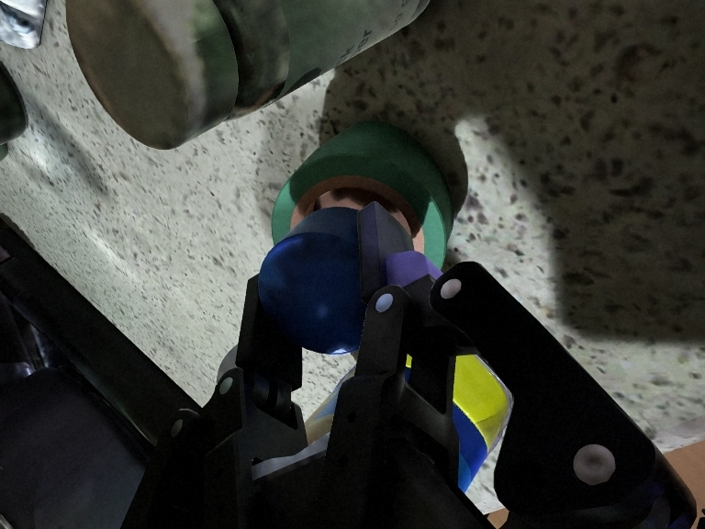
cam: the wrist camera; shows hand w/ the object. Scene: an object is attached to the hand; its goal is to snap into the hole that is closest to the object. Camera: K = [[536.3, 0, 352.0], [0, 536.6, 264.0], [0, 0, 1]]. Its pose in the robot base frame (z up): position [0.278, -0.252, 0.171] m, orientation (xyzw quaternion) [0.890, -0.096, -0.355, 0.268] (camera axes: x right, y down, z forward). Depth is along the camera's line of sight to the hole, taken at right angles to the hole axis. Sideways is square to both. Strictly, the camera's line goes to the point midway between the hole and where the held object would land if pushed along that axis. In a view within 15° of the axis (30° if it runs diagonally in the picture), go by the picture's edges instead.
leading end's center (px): (344, 262)
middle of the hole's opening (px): (355, 240)
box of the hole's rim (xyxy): [300, 187, 412, 289]
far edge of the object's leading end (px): (322, 307)
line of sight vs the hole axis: 29.8°
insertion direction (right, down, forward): [0.22, -0.48, 0.85]
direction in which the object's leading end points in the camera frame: [0.27, -0.40, 0.88]
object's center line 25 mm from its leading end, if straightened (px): (326, 302)
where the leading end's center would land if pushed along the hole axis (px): (356, 239)
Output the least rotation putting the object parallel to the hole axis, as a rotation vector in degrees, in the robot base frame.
[5, 1, -2]
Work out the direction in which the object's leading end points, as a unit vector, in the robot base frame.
[-0.41, -0.12, -0.90]
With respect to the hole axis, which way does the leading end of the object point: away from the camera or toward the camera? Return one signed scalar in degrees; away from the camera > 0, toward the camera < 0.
3.6
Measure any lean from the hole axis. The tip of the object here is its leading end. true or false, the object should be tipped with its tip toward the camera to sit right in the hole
true
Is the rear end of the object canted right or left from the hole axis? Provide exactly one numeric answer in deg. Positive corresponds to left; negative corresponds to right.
4.5
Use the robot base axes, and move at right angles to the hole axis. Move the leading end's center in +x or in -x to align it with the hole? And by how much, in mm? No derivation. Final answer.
0 mm
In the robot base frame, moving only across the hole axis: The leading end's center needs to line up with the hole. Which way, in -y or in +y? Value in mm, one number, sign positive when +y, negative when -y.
-1
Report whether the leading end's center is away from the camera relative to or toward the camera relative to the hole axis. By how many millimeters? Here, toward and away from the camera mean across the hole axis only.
toward, 1 mm
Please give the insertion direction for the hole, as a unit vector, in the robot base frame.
[-0.43, -0.02, -0.90]
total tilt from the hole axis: 5.7°
